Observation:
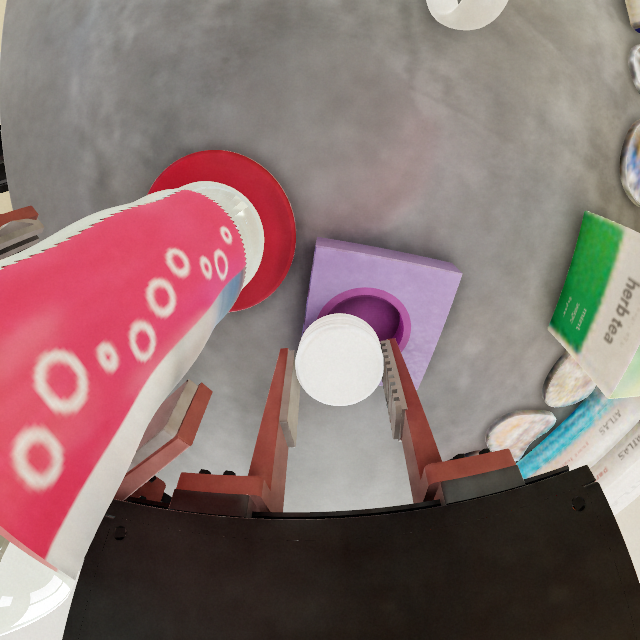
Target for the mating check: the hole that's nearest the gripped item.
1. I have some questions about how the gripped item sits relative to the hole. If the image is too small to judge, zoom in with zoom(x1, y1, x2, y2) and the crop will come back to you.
zoom(250, 200, 480, 430)
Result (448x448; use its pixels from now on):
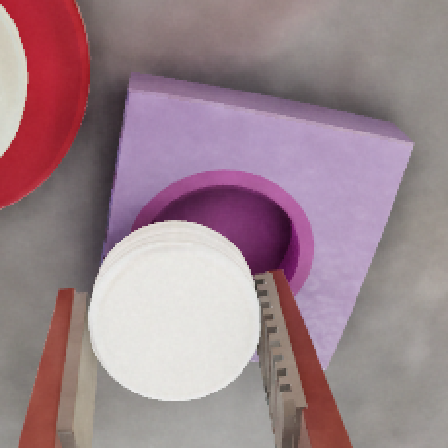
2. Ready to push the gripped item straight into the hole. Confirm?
Not yet. Swing the gripped item's rear end 13° farther from the camera, pivoting on its leading end. Shift the gripped item 12.7 mm right and 2.7 mm closer to the camera. Then guide it straight in.
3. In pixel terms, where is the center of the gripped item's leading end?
(174, 296)
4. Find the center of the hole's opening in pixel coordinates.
(220, 257)
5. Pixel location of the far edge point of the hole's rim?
(224, 320)
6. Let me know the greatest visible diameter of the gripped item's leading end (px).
158
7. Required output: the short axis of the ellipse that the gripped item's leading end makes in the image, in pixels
145
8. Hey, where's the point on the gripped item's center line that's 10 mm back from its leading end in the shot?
(174, 312)
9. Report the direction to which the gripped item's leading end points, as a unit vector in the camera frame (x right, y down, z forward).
[0.07, -0.29, 0.96]
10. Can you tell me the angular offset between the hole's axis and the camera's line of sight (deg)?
32
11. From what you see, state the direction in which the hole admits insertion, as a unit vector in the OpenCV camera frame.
[0.04, -0.49, 0.87]
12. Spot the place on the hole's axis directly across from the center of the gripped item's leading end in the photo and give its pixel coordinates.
(224, 283)
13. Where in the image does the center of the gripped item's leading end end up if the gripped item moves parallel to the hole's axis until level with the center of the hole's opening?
(174, 270)
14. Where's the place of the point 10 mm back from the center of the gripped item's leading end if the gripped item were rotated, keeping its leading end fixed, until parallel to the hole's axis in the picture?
(175, 321)
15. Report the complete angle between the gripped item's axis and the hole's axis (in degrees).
13
